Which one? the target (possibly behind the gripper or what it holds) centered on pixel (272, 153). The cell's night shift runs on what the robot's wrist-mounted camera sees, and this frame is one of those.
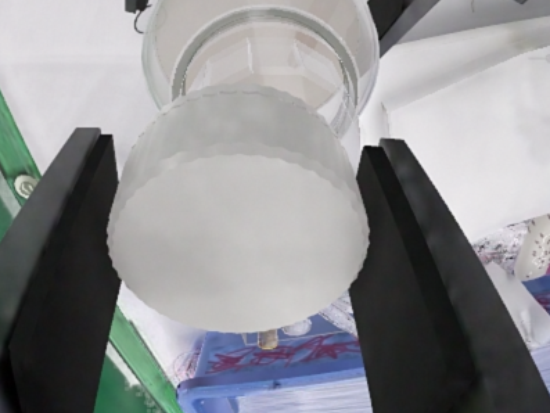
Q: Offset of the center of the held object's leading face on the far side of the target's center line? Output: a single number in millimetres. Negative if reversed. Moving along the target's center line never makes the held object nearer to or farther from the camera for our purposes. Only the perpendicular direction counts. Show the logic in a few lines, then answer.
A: Leading end at (238, 183), target at (272, 153)
Gap along the axis ≈ 2.6 mm
Pushed straight on, it lands at (238, 174)
Its miss has a component of 19.4 px away from the camera
Scale that way ≈ 4.75 px/mm
Offset = 19.4 / 4.75 = 4.1 mm
Answer: 4.1
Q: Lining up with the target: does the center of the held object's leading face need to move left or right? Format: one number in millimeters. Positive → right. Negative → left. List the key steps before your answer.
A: Leading end at (238, 183), target at (272, 153)
Gap along the axis ≈ 2.6 mm
Pushed straight on, it lands at (238, 174)
Its miss has a component of 35.7 px left
Scale that way ≈ 5.72 px/mm
Offset = 35.7 / 5.72 = 6.2 mm
Answer: 6.2
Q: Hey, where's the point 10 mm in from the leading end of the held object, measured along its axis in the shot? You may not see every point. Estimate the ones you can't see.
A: (238, 221)
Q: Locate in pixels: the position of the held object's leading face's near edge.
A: (229, 81)
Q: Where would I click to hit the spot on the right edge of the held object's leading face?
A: (347, 177)
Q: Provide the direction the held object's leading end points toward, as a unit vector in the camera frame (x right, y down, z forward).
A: [-0.01, -0.65, 0.76]
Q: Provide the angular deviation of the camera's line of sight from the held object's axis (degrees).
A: 37
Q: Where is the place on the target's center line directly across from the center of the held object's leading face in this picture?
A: (273, 161)
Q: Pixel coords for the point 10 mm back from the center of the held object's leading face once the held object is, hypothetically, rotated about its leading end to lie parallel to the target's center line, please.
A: (238, 221)
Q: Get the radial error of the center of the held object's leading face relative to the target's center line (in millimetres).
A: 7.5
